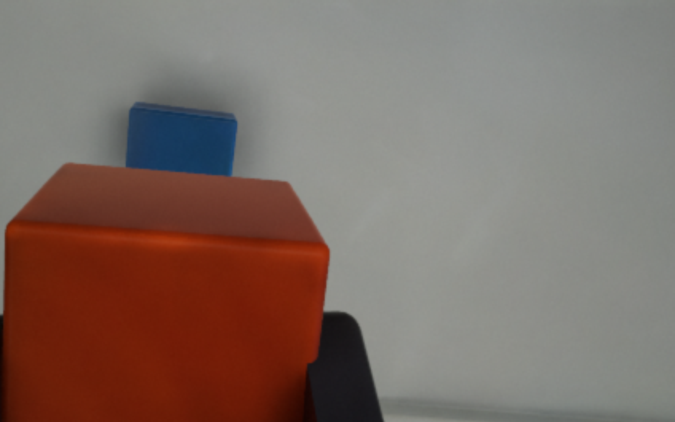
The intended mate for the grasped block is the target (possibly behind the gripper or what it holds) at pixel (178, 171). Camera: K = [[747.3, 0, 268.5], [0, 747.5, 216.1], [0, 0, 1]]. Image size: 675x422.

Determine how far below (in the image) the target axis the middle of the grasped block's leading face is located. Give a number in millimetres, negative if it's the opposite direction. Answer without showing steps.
-10.0

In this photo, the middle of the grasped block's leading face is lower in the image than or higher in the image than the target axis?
higher

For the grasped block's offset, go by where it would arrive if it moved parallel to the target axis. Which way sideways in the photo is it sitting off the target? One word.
right

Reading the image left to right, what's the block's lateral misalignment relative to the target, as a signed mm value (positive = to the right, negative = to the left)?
+2.5 mm
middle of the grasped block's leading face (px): (170, 281)
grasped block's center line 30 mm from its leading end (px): (160, 388)
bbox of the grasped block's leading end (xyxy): [52, 160, 292, 390]
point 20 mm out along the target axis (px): (176, 188)

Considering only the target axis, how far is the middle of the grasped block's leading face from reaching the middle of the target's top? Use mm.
Hard to tell when looking along the axis: probably 110 to 132 mm. A look from the side would settle it.
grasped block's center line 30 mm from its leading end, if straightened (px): (157, 395)
